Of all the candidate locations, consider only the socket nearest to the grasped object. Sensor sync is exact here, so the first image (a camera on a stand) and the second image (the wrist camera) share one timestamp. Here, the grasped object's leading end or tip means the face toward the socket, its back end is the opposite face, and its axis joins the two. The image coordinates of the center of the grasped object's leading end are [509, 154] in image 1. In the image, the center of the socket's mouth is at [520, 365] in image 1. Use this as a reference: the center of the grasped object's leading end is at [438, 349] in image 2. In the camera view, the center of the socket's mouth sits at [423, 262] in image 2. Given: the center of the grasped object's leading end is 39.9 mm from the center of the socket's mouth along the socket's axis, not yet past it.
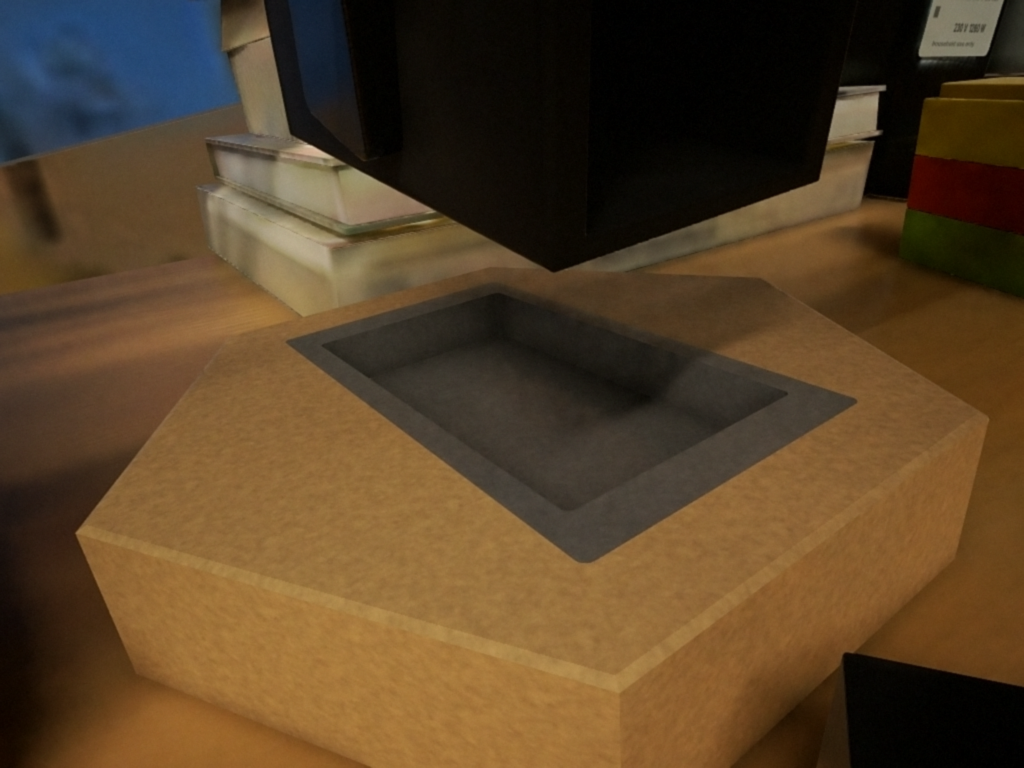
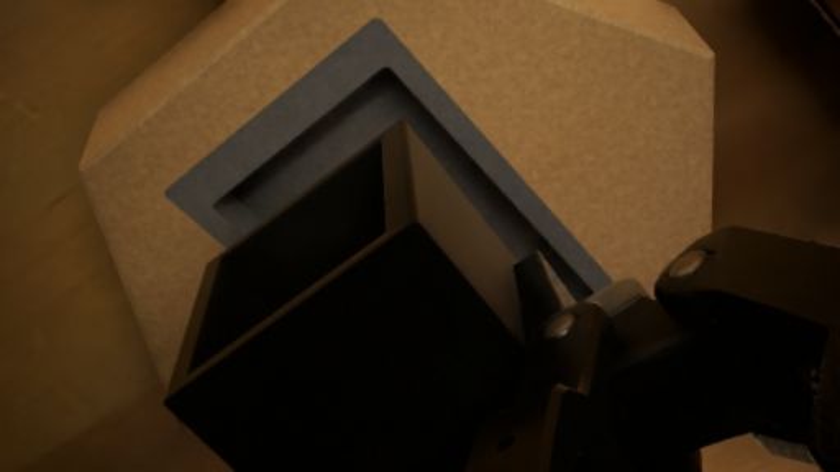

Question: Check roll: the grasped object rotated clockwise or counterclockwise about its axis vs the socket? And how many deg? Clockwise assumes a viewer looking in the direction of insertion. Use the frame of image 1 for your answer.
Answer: Clockwise, 3°

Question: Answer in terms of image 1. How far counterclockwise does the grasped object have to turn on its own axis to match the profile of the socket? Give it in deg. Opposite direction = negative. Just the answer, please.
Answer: +3

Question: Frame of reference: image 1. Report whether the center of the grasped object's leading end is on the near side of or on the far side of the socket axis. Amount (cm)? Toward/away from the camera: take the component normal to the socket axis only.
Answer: Near side, 0.81 cm

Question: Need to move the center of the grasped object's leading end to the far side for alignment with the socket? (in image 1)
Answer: Yes

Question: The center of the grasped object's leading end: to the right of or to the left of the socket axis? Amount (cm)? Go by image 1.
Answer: Right, 0.10 cm

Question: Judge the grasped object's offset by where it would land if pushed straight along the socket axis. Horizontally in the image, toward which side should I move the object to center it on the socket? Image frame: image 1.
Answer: The left.

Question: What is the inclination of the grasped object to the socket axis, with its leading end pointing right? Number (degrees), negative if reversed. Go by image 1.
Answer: -1

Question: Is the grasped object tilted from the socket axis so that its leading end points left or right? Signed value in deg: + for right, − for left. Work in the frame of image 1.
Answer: -1

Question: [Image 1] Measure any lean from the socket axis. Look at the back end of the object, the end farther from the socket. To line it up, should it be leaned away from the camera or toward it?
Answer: Away

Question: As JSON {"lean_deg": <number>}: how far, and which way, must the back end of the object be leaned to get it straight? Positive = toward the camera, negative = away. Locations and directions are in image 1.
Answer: {"lean_deg": -9}
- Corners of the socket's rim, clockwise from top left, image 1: [319, 344], [497, 292], [792, 393], [566, 513]
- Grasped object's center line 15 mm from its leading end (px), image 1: [503, 50]
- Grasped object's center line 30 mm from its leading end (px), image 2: [453, 447]
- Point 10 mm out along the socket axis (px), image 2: [428, 288]
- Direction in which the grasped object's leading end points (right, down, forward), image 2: [-0.07, -0.42, 0.90]
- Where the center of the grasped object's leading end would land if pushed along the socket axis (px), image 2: [417, 233]
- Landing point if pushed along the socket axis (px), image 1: [527, 382]

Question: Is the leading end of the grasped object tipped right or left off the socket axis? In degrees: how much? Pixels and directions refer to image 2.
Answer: Right, 1°
